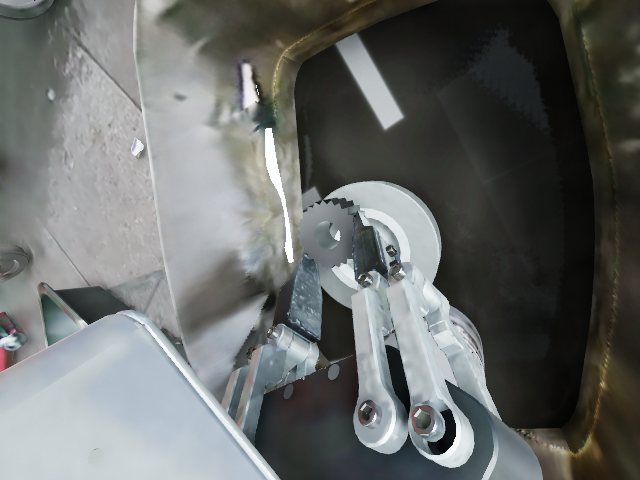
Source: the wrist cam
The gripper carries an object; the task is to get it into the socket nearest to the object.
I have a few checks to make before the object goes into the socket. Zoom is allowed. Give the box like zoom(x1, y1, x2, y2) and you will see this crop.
zoom(240, 130, 440, 330)
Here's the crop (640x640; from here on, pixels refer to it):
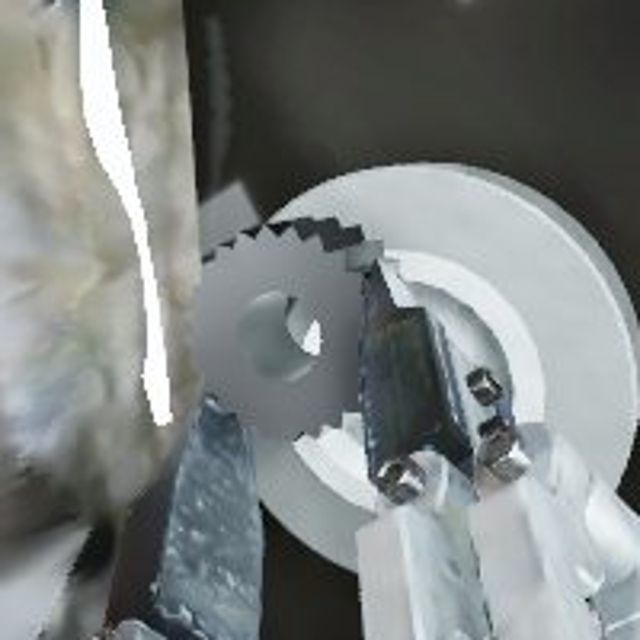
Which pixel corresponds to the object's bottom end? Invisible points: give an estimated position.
(322, 316)
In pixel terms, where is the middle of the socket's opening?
(400, 389)
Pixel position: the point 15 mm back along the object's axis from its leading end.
(291, 330)
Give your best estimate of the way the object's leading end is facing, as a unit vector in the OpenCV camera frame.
[0.44, -0.21, 0.87]
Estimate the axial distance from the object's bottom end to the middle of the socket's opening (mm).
2.5
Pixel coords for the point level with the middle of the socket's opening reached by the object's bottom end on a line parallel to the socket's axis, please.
(326, 313)
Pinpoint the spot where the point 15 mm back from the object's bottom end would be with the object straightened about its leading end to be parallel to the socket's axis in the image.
(290, 332)
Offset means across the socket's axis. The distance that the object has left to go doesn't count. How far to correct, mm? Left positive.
-15.6 mm
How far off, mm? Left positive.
15.6 mm
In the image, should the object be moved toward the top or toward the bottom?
Bottom
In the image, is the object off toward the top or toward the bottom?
Top
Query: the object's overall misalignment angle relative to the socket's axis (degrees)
1
